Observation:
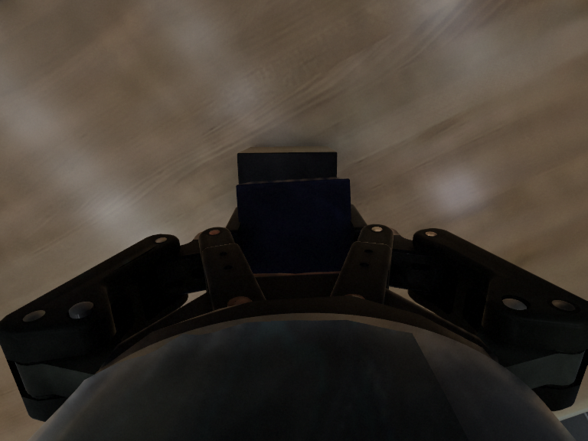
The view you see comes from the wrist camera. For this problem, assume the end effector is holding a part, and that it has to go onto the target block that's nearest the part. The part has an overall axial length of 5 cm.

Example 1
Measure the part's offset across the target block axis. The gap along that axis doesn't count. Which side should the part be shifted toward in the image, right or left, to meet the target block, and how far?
Left, 5.3 mm
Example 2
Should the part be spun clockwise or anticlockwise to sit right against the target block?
clockwise
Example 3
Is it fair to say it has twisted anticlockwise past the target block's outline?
Yes
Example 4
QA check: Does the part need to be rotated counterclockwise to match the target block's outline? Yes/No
No
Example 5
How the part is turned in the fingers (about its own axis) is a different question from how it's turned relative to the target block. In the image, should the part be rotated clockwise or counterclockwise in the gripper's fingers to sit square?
clockwise
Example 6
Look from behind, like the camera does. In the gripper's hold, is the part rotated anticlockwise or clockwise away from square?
It's rotated anticlockwise by 2 degrees.
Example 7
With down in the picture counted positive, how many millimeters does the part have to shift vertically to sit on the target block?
-5.0 mm
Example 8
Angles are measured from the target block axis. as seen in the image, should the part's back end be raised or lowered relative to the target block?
it should be lowered.
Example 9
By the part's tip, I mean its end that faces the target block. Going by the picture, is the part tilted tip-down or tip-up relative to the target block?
tip-down
